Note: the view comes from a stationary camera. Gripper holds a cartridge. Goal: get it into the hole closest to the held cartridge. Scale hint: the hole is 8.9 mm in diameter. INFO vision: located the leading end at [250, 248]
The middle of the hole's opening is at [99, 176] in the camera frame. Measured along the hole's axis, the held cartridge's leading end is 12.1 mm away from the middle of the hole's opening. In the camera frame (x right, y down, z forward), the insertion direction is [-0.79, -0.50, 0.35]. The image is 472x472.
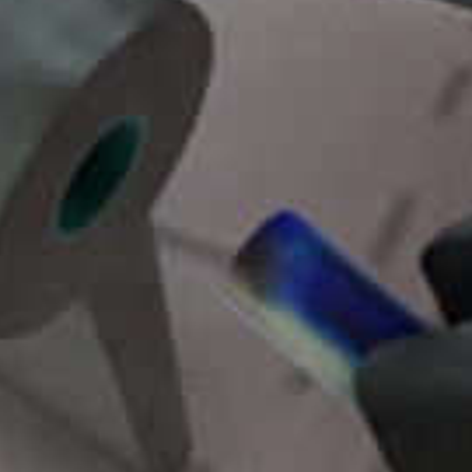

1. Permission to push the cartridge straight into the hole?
Not yet. Tilt the cartridge's back end 7° up in the image and 5° towards the camera, pivoting on its leading end. Move the cartridge 1.5 mm down in the image and 1.3 mm away from the camera. Then push it straight in.
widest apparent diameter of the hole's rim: 132 px
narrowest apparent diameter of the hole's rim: 45 px
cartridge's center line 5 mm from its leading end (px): [308, 296]
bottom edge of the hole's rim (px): [62, 233]
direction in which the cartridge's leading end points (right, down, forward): [-0.74, -0.62, 0.27]
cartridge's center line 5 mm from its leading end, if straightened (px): [312, 288]
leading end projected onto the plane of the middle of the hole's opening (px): [105, 154]
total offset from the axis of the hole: 2.0 mm
